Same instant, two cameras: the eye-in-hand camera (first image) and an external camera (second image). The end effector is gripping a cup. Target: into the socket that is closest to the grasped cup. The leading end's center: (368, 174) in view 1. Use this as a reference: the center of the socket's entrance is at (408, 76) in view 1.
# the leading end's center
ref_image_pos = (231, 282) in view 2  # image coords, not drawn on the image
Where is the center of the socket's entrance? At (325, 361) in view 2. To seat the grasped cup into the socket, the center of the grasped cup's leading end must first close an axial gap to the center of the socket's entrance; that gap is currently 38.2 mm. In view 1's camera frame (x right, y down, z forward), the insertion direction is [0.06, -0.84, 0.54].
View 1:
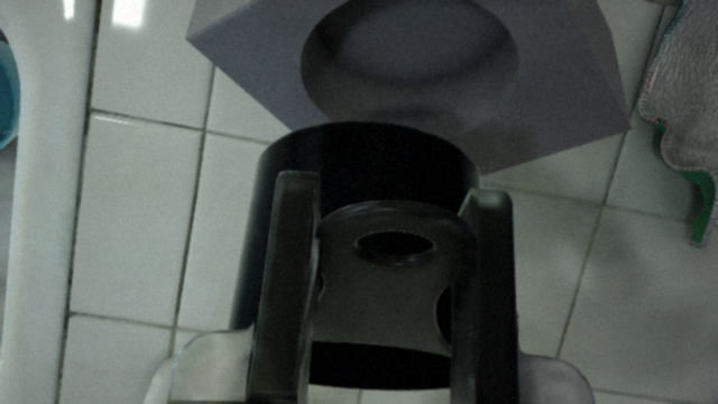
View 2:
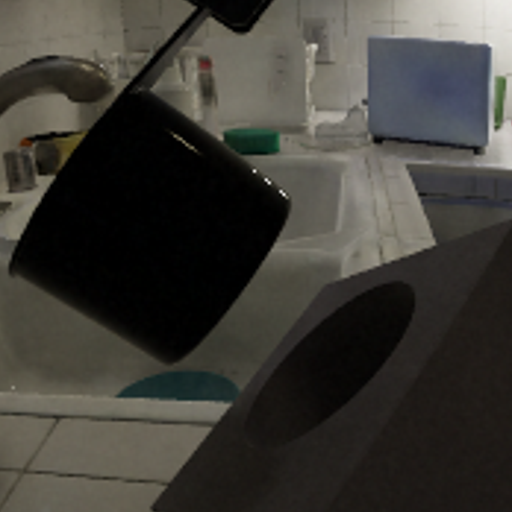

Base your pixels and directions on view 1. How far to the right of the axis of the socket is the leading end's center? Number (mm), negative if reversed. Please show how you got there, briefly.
Leading end at (368, 174), socket at (408, 76)
Gap along the axis ≈ 38.2 mm
Pushed straight in, it lands at (374, 85)
Its miss has a component of 33.6 px left
Scale that way ≈ 2.89 px/mm
Offset = 33.6 / 2.89 = 11.6 mm
So: -11.6
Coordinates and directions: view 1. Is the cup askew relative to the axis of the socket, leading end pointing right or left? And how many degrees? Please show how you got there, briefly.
Leading end at (368, 174)
50 mm back along its center line: (358, 330)
If it were straight, that would be at (358, 321)
The difference has a component of 1.1 px left
At about 3.55 px/mm, that's 1.1 / 3.55 = 0.3 mm
Its rear end leans asin(0.3 / 50) = 0° that way
So: 0°
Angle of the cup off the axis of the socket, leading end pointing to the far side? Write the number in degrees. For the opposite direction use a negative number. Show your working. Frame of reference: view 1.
If it were straight, the cup would be seen about 55° from end-on
It's seen about 63° from end-on
Its rear end leans 63 - 55 = 8° to the far side, so its leading end points to the near side
So: -8
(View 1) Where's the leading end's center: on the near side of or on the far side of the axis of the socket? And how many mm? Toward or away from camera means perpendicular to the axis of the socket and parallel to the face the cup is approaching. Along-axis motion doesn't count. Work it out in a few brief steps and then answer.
View 1: leading end at (368, 174), socket at (408, 76)
View 2: leading end at (231, 282), socket at (325, 361)
Let g be the gap along the axis, d the offset away from view 1's camera, and s the offset to the right in view 1
s ≈ -11.6 mm
In view 1 it looks 30.9 mm out along the axis: 0.72 g + 0.69 d + 0.02 s = 30.9
In view 2 it looks -3.6 mm across the axis (right is positive): -0.99 d - 0.14 s = -3.6
Solving: g = 38.2 mm, d = 5.3 mm
So: 5.3 mm to the far side
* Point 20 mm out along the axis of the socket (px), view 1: (407, 121)
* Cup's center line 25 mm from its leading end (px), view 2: (168, 239)
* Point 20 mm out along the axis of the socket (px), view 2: (283, 319)
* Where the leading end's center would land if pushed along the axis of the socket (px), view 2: (310, 360)
